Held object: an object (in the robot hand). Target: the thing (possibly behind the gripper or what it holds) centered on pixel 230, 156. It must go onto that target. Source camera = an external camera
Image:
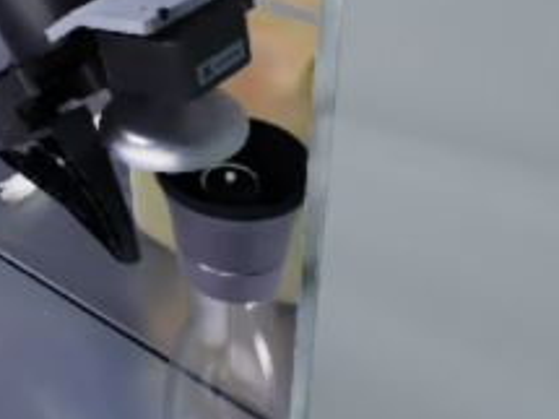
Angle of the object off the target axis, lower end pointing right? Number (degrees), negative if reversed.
+1

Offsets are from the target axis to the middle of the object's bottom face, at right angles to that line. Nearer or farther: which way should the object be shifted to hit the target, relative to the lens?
Nearer

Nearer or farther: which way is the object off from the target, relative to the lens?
Farther

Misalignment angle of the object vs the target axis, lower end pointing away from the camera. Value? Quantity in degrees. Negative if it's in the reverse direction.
+1
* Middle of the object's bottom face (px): (171, 124)
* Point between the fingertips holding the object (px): (169, 223)
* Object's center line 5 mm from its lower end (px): (170, 115)
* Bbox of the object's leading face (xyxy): [98, 86, 249, 172]
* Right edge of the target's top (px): (315, 160)
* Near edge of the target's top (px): (235, 210)
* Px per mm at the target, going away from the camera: 1.6
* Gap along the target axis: 3.7 mm
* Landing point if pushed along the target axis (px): (171, 131)
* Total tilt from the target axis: 2°
